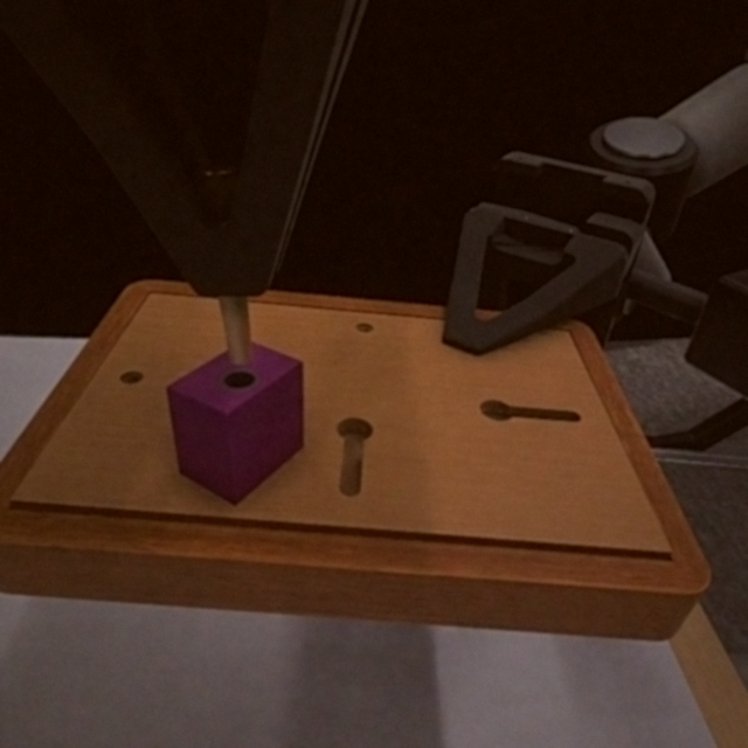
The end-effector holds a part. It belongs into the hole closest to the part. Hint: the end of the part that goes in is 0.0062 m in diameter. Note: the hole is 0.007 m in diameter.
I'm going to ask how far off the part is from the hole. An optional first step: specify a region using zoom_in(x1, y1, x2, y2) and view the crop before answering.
zoom_in(180, 280, 310, 410)
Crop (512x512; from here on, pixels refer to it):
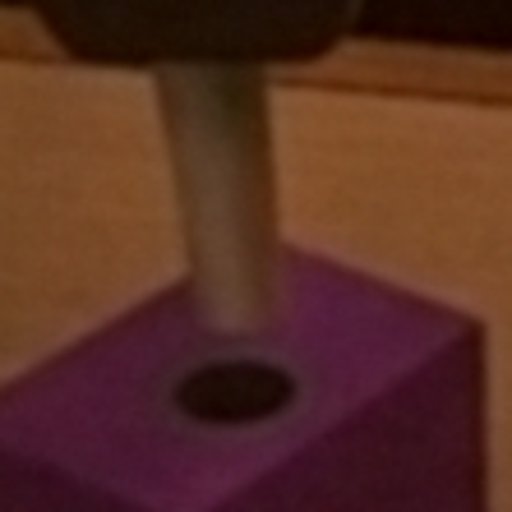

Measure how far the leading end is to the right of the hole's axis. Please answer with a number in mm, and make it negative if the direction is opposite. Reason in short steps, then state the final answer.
Leading end at (242, 310), hole at (235, 392)
Gap along the axis ≈ 5.5 mm
Pushed straight in, it lands at (248, 391)
Its miss has a component of 13.6 px right
Scale that way ≈ 17.83 px/mm
Offset = 13.6 / 17.83 = 0.8 mm
So: 0.8

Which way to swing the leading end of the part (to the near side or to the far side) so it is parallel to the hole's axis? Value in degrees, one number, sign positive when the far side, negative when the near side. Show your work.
If it were straight, the part would be seen about 58° from end-on
It's seen about 64° from end-on
Its top leans 64 - 58 = 6° to the far side, so its leading end points to the near side
So: 6

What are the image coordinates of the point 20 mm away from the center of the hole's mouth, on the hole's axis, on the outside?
(210, 77)

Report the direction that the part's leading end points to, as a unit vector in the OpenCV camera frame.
[0.02, 0.88, 0.48]

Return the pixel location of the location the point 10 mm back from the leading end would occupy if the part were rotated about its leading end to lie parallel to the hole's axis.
(230, 153)
